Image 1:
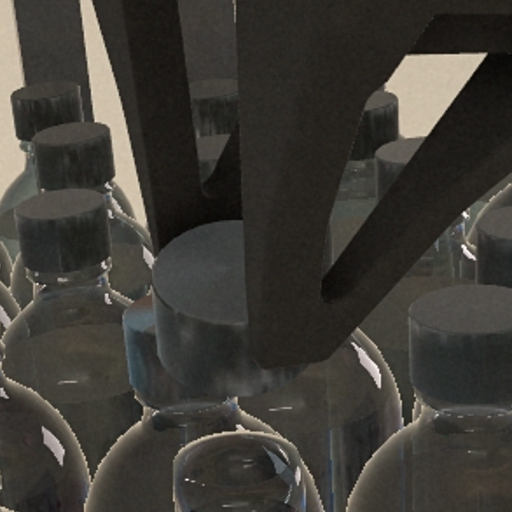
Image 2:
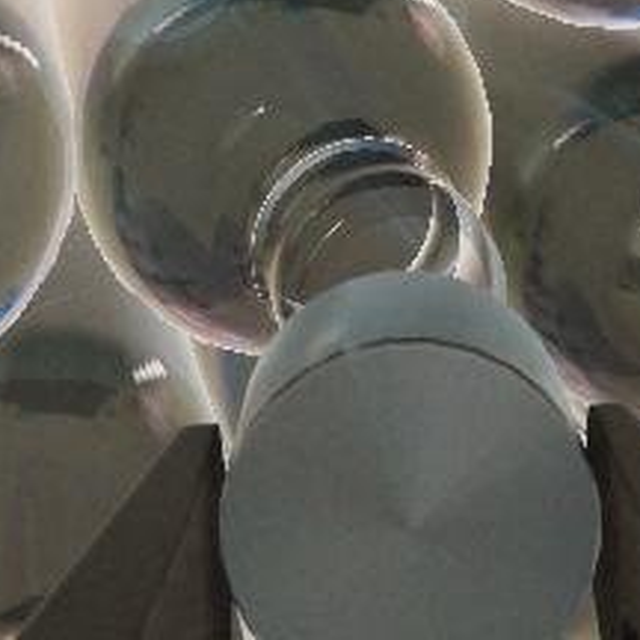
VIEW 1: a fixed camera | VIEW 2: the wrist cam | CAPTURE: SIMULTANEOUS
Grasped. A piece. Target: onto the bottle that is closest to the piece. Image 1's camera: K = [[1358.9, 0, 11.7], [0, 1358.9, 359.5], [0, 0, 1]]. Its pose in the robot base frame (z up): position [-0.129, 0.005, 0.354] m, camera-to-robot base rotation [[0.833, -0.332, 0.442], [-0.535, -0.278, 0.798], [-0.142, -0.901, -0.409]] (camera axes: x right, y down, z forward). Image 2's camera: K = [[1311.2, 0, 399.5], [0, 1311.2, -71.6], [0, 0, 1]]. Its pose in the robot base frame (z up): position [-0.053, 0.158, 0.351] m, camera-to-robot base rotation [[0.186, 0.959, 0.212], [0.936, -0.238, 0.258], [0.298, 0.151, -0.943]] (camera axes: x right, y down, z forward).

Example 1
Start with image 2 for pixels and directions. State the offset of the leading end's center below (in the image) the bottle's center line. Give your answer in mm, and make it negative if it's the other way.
-2.7
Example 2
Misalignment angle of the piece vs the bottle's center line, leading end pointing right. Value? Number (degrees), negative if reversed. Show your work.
Leading end at (405, 432)
10 mm back along its center line: (408, 486)
If it were straight, that would be at (443, 497)
The difference has a component of 34.4 px left
At about 12.39 px/mm, that's 34.4 / 12.39 = 2.8 mm
Its tail end leans asin(2.8 / 10) = 16° that way, so its leading end points right
Answer: 16
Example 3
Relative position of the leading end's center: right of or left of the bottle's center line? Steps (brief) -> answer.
Leading end at (405, 432), bottle at (401, 304)
Gap along the axis ≈ 29.2 mm
Pushed straight on, it lands at (322, 291)
Its miss has a component of 80.2 px left
Scale that way ≈ 9.05 px/mm
Offset = 80.2 / 9.05 = 8.9 mm
Answer: Left
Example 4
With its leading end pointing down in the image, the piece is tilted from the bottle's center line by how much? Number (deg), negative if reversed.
7
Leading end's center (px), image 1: (236, 342)
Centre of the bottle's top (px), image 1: (236, 460)
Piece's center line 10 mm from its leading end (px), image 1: (233, 299)
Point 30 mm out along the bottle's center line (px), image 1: (223, 318)
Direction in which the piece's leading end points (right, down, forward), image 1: [0.15, 0.73, 0.66]
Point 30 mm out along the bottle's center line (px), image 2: (505, 449)
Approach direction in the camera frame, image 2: [-0.30, -0.15, 0.94]
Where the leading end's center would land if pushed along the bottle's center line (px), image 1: (247, 483)
